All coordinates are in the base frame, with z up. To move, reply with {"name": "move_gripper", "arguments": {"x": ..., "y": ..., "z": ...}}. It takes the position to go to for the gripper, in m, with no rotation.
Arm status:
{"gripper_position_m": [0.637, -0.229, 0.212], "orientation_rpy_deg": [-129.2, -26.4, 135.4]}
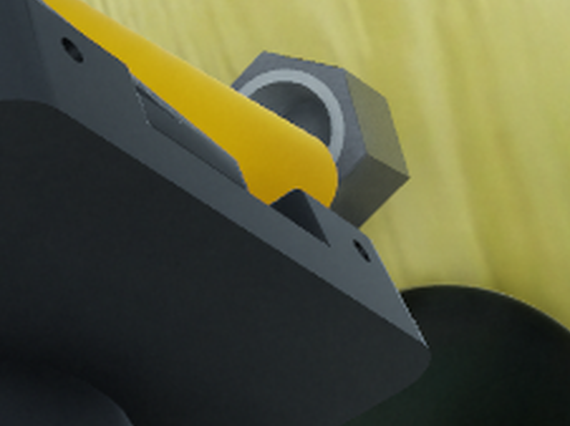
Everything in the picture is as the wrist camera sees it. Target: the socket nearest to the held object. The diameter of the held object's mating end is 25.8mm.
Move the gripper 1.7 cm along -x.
{"name": "move_gripper", "arguments": {"x": 0.620, "y": -0.229, "z": 0.212}}
